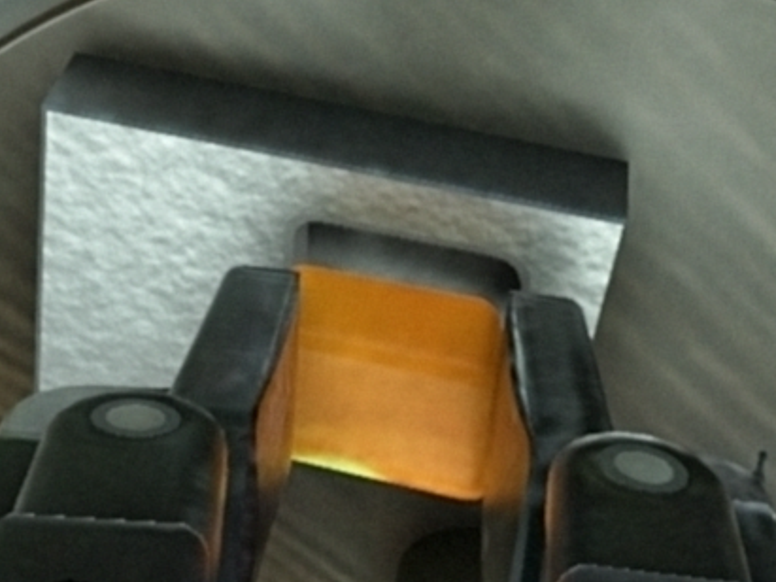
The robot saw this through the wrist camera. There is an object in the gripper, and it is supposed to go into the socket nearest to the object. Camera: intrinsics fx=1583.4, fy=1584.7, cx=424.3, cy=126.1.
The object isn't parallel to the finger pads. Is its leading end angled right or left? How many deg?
Right, 5 degrees
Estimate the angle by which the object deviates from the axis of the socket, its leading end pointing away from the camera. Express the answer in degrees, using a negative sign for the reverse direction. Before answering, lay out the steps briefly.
If it were straight, the object would be seen about 40° from end-on
It's seen about 35° from end-on
Its rear end leans 40 - 35 = 5° toward the camera, so its leading end points away from the camera
Answer: 5
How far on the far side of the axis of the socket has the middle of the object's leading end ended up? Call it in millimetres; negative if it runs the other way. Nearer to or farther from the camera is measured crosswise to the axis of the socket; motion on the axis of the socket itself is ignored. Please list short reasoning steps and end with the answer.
Leading end at (392, 343), socket at (405, 310)
Gap along the axis ≈ 4.7 mm
Pushed straight in, it lands at (399, 313)
Its miss has a component of 4.1 px away from the camera
Scale that way ≈ 7.88 px/mm
Offset = 4.1 / 7.88 = 0.5 mm
Answer: 0.5
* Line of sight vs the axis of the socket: 39 degrees
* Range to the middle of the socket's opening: 15.8 cm
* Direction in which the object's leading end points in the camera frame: [0.12, -0.45, 0.89]
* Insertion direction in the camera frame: [0.12, -0.52, 0.84]
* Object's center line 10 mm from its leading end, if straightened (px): (377, 413)
